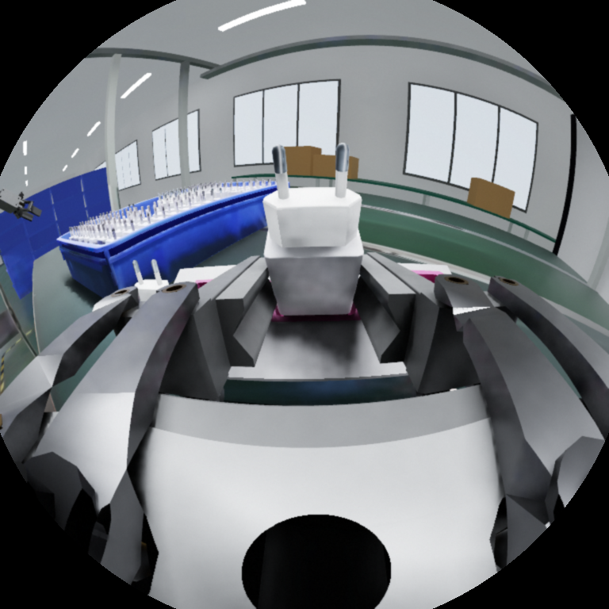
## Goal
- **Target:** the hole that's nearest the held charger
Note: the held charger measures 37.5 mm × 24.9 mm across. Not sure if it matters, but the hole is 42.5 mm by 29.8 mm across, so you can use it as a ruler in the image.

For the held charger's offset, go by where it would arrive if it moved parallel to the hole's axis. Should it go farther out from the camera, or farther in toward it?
Farther out from the camera, 2.7 mm.
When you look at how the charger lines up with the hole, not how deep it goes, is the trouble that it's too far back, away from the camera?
No
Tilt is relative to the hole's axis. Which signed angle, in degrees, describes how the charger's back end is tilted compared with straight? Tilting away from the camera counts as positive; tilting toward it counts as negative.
-3°
